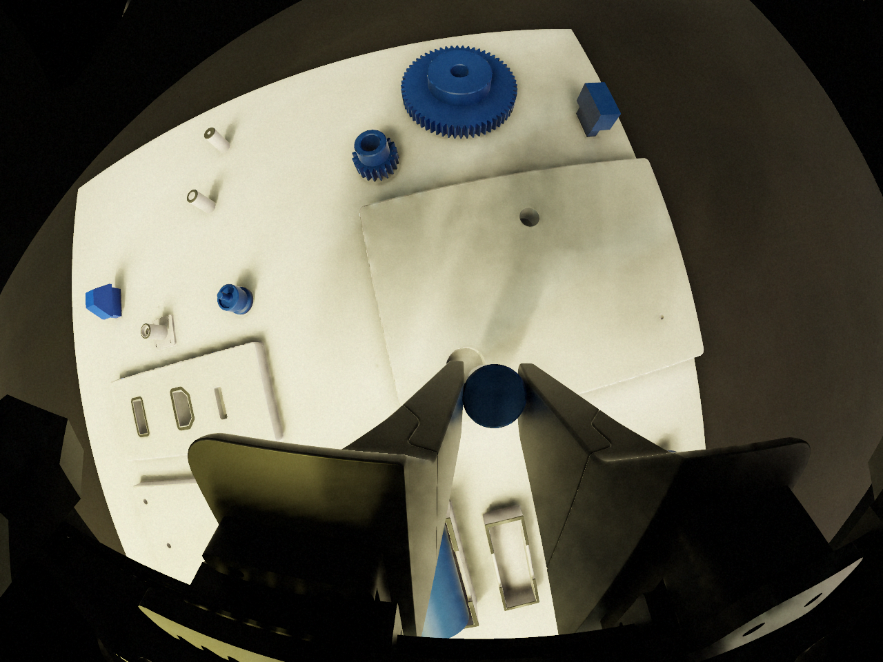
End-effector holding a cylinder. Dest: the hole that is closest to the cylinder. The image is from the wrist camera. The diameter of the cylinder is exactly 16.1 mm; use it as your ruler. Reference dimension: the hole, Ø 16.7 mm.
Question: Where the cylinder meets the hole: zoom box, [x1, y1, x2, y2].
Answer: [410, 320, 530, 440]
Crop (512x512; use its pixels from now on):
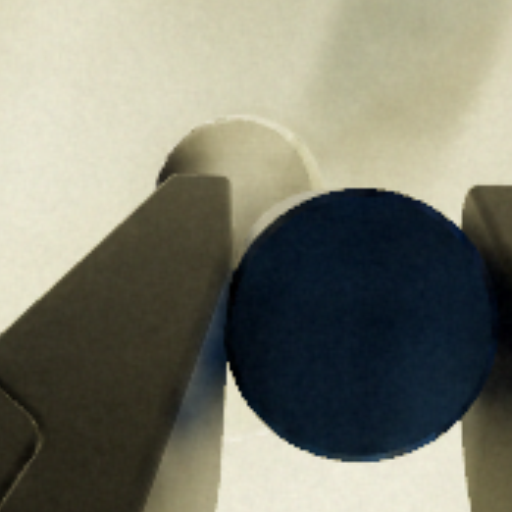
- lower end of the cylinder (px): (325, 281)
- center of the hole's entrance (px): (239, 201)
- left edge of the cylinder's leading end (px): (234, 281)
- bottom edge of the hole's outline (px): (239, 286)
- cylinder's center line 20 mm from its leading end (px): (337, 295)
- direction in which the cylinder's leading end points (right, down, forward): [0.07, 0.09, 0.99]
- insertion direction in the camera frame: [0.02, 0.06, 1.00]

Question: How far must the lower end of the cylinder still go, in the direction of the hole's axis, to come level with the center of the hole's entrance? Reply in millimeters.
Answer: Can't tell exactly from nearly end-on: roughly 15 to 32 mm. A look from the side would settle it.
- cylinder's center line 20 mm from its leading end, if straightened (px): (350, 304)
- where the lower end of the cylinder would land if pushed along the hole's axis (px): (307, 264)

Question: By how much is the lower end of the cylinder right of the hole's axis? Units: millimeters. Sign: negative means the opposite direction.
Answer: 6.8

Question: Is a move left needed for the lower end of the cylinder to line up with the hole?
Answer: yes

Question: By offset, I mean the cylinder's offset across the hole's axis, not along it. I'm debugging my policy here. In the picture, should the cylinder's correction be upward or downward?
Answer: Upward

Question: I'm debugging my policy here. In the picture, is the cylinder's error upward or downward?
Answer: Downward

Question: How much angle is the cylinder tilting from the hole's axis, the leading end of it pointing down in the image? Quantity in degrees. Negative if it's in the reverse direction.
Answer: 2

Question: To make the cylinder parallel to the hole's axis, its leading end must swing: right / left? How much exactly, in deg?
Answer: left, 3°

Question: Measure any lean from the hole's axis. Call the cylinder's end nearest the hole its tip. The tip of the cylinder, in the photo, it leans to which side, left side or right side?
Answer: right
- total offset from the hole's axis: 9.3 mm
